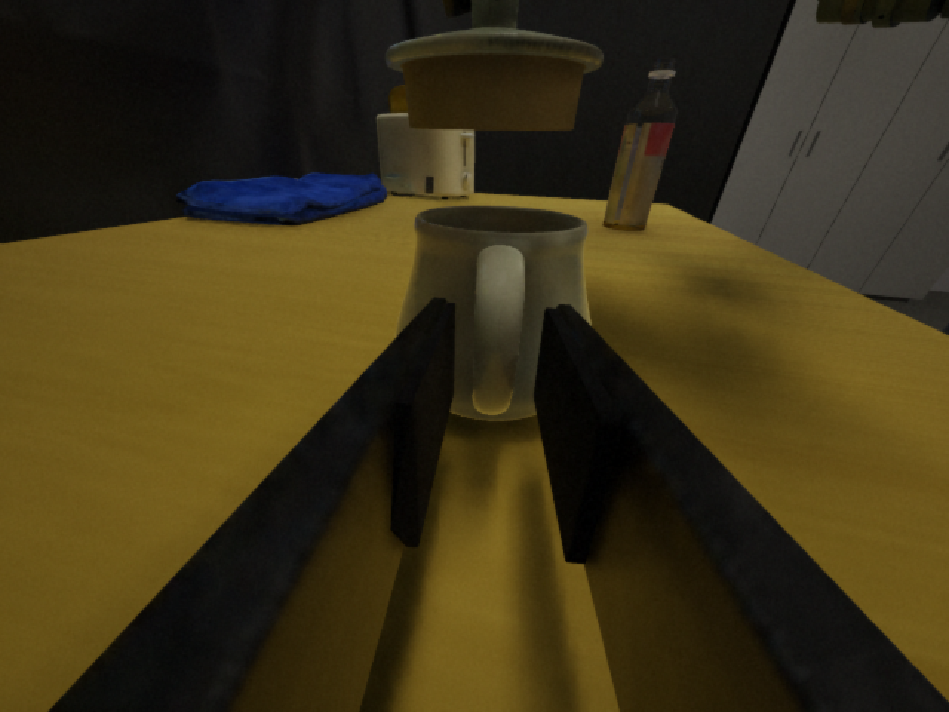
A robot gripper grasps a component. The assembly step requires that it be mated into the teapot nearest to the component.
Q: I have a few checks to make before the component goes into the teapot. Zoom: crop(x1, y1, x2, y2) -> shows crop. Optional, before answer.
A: crop(350, 0, 660, 310)
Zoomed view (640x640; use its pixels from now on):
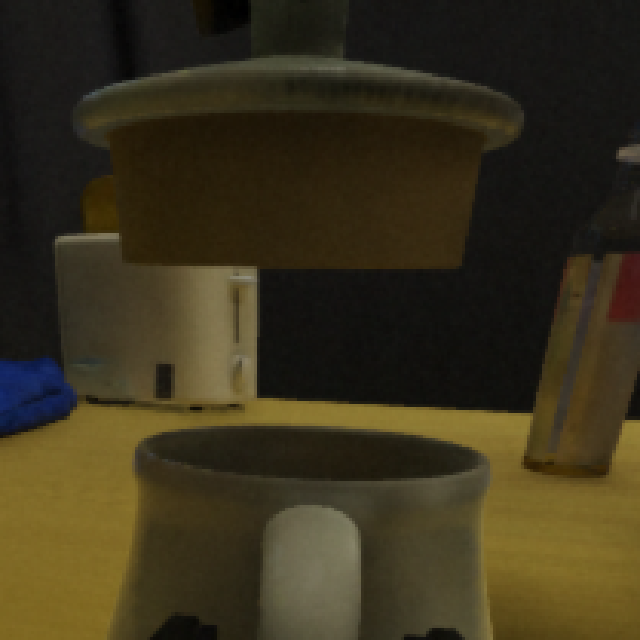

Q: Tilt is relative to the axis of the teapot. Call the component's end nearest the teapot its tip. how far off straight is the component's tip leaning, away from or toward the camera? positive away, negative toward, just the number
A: +4.1°

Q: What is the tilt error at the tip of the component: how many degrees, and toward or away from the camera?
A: 4.1° away from the camera

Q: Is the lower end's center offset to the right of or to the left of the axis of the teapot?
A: Left

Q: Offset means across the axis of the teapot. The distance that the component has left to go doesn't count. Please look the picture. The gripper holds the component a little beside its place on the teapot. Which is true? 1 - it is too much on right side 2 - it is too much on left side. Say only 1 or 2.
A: 2

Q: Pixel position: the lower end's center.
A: (291, 265)

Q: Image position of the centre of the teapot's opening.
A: (311, 447)

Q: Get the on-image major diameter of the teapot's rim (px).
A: 332 px

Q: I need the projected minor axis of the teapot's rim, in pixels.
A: 53 px

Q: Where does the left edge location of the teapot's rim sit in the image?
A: (148, 440)

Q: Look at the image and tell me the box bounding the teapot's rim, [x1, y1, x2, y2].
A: [147, 425, 478, 480]

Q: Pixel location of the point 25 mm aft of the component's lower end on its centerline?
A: (298, 42)

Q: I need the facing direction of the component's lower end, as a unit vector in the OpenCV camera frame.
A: [-0.01, 0.81, 0.58]

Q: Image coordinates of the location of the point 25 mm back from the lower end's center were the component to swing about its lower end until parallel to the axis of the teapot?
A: (301, 46)

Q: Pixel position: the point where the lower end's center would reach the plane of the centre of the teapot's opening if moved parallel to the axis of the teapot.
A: (282, 446)

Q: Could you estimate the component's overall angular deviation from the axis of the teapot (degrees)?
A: 4.2°
